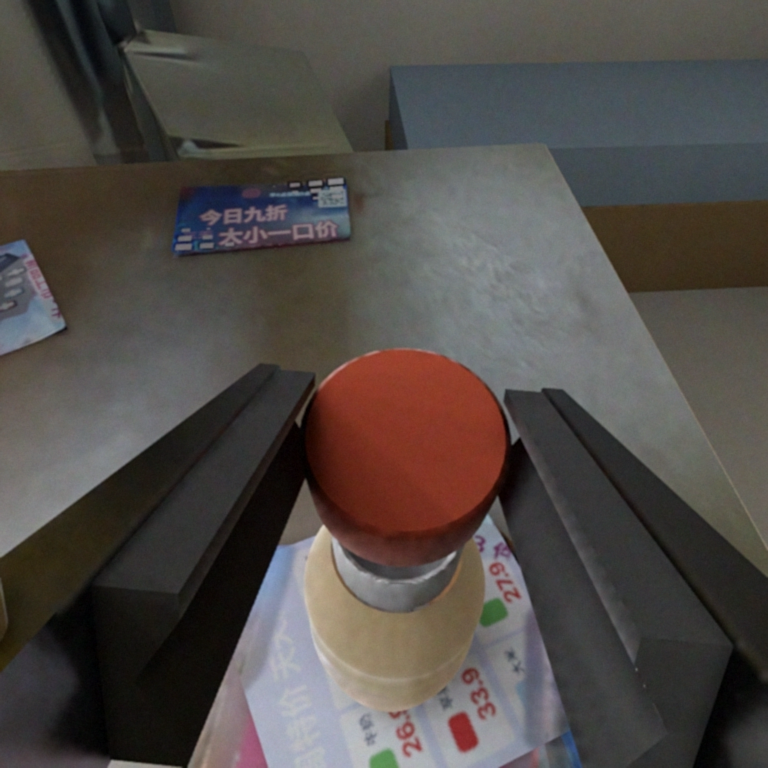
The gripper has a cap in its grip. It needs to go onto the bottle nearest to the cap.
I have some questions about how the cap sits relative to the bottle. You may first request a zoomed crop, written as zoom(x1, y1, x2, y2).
zoom(250, 320, 550, 620)
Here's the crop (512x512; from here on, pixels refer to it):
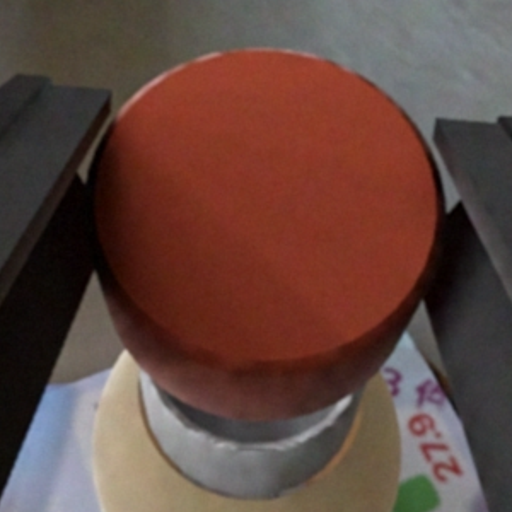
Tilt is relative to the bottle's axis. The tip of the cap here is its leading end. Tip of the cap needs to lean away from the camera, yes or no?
No
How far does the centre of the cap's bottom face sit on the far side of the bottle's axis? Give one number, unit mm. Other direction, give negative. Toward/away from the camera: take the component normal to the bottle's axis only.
-2.1
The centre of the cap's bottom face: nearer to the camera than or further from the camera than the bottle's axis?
nearer
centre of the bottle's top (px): (254, 338)
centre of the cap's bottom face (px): (258, 259)
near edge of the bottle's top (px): (244, 458)
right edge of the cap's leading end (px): (416, 273)
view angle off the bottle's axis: 25 degrees
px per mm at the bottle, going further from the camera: 6.1
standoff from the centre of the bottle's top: 27.7 mm
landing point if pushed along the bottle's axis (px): (251, 351)
